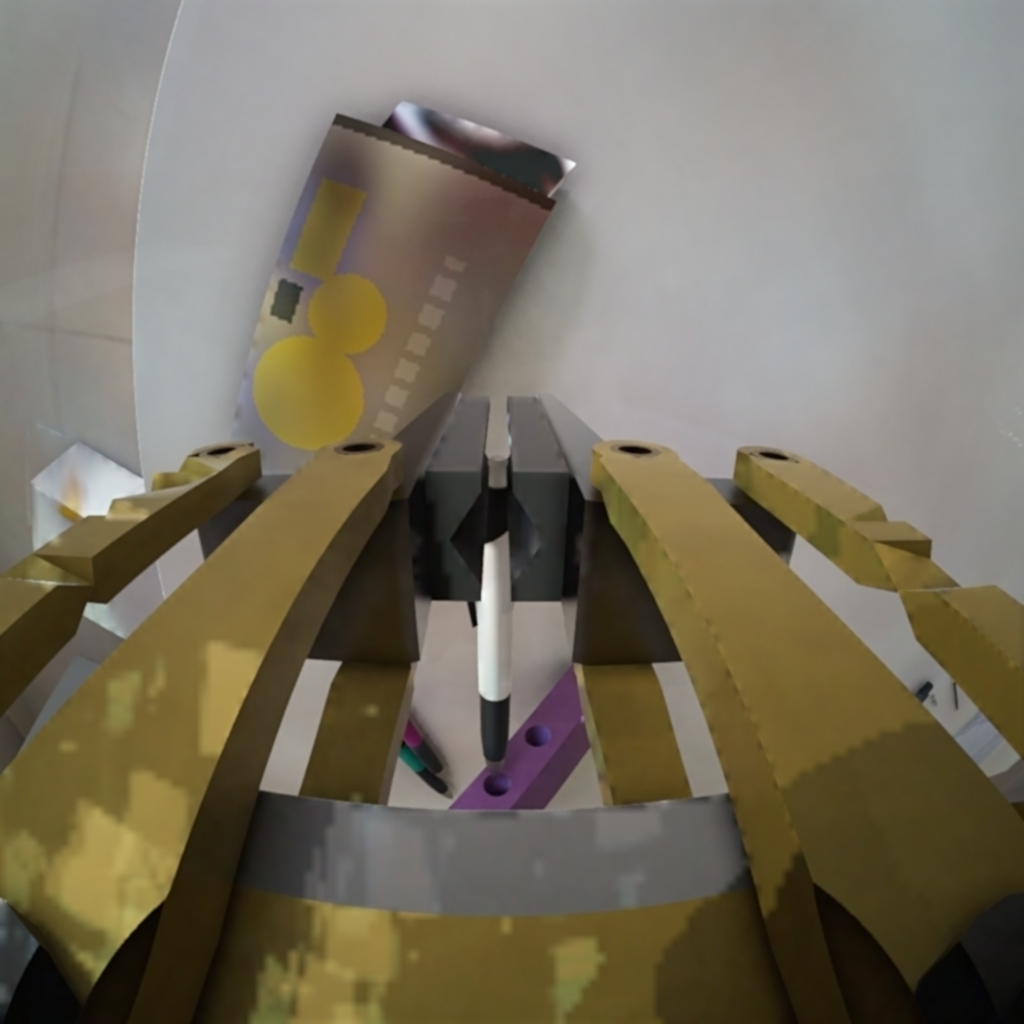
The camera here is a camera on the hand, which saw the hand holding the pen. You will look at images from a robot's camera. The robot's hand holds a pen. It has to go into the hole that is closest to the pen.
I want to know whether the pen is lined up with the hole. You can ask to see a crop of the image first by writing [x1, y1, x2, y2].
[440, 720, 540, 820]
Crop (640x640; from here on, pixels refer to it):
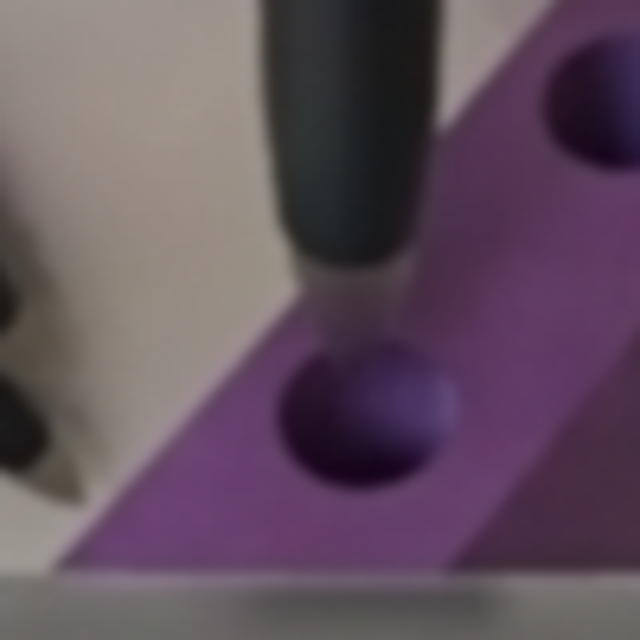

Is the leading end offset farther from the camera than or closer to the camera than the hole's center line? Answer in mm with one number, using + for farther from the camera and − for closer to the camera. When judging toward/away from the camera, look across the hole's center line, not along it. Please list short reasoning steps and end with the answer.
Leading end at [349, 366], hole at [364, 413]
Gap along the axis ≈ 7.0 mm
Pushed straight in, it lands at [362, 412]
Its miss has a component of 1.6 px farther from the camera
Scale that way ≈ 12.81 px/mm
Offset = 1.6 / 12.81 = 0.1 mm
=> 0.1

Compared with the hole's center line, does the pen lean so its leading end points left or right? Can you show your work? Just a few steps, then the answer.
Leading end at [349, 366]
30 mm back along its center line: [351, 88]
If it were straight, that would be at [288, 135]
The difference has a component of 72.3 px right
At about 17.13 px/mm, that's 72.3 / 17.13 = 4.2 mm
Its tail end leans asin(4.2 / 30) = 8° that way, so its leading end points left
=> left

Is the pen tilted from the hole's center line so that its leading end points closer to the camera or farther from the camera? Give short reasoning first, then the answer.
Leading end at [349, 366]
30 mm back along its center line: [351, 88]
If it were straight, that would be at [288, 135]
The difference has a component of 34.4 px farther from the camera
At about 14.06 px/mm, that's 34.4 / 14.06 = 2.4 mm
Its tail end leans asin(2.4 / 30) = 5° that way, so its leading end points closer to the camera
=> closer
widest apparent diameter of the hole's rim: 179 px
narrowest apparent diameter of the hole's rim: 152 px
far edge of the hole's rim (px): [345, 339]
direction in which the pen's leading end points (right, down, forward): [-0.03, 0.89, 0.45]
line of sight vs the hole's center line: 27 degrees
